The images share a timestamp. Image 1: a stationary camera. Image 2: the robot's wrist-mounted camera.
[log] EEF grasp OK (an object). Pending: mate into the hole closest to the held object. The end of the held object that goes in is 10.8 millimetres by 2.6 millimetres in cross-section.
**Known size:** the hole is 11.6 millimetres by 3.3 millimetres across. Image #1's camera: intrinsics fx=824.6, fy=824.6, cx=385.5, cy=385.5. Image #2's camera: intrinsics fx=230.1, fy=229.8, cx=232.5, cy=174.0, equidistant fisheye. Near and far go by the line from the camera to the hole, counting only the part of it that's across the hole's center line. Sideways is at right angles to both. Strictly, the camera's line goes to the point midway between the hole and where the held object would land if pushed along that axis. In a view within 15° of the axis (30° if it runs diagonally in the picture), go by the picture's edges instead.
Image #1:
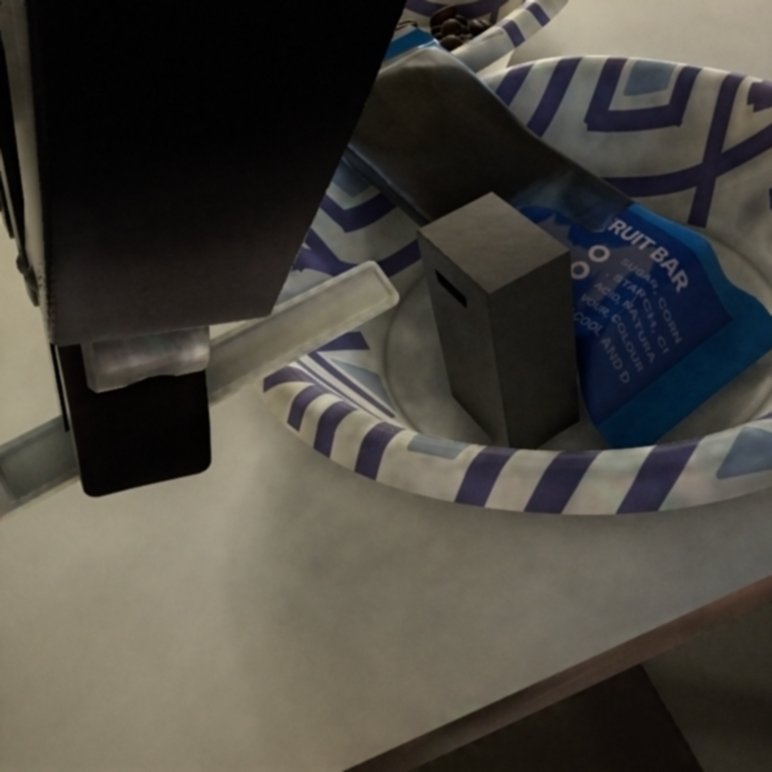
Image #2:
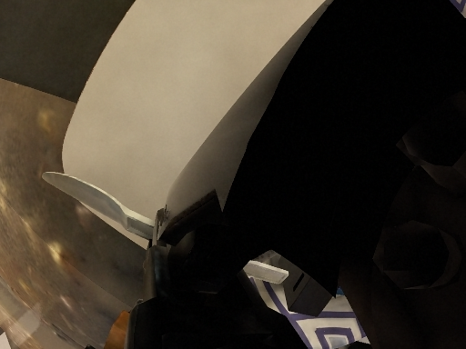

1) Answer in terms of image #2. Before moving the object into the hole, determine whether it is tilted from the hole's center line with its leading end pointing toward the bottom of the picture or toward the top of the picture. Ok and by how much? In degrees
0 degrees

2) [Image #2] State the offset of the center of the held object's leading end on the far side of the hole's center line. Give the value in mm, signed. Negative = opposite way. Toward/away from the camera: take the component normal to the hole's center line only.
-7.2

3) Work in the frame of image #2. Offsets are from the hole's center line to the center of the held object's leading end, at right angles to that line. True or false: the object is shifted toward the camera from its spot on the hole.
True

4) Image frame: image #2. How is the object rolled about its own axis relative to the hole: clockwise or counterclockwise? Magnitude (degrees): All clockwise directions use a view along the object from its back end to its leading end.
Clockwise, 23 degrees

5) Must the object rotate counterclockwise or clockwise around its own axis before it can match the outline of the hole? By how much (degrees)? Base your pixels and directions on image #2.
Counterclockwise, 23 degrees

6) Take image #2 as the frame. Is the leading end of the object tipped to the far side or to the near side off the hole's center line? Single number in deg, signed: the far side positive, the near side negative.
-1

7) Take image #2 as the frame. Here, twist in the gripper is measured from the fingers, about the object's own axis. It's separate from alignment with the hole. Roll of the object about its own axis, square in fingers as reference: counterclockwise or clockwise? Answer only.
Clockwise
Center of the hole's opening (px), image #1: (451, 289)
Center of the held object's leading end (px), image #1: (387, 280)
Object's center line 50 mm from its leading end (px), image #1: (147, 410)
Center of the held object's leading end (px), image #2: (284, 278)
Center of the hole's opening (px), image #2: (298, 282)
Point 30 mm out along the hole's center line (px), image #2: (243, 265)
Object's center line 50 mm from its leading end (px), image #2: (181, 242)
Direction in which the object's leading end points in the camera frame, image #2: [0.93, 0.36, 0.00]
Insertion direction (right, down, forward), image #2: [0.93, 0.37, 0.01]
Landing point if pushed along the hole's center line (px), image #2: (304, 283)
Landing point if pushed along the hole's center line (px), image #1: (436, 255)
